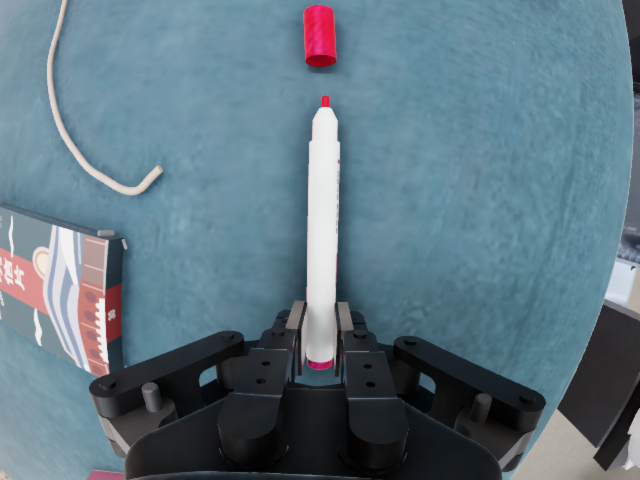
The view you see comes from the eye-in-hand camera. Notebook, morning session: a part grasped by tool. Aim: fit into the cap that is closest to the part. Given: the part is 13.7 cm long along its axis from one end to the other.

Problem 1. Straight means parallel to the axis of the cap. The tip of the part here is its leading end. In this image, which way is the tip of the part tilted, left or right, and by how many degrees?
Right, 3 degrees

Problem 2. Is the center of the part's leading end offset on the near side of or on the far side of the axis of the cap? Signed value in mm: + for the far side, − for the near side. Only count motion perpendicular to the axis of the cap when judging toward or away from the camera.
-0.2

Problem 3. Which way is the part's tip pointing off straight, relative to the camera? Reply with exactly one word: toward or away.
away

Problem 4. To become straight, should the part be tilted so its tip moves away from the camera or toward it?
It should be tilted so its tip moves toward the camera.
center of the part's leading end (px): (325, 95)
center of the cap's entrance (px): (320, 61)
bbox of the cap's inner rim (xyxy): [307, 55, 334, 66]
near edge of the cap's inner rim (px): (320, 55)
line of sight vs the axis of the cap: 65 deg
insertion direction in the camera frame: [-0.04, -0.99, -0.14]
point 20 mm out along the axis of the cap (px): (322, 97)
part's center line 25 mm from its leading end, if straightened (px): (327, 144)
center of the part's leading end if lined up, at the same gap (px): (322, 95)
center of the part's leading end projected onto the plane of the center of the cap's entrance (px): (324, 61)
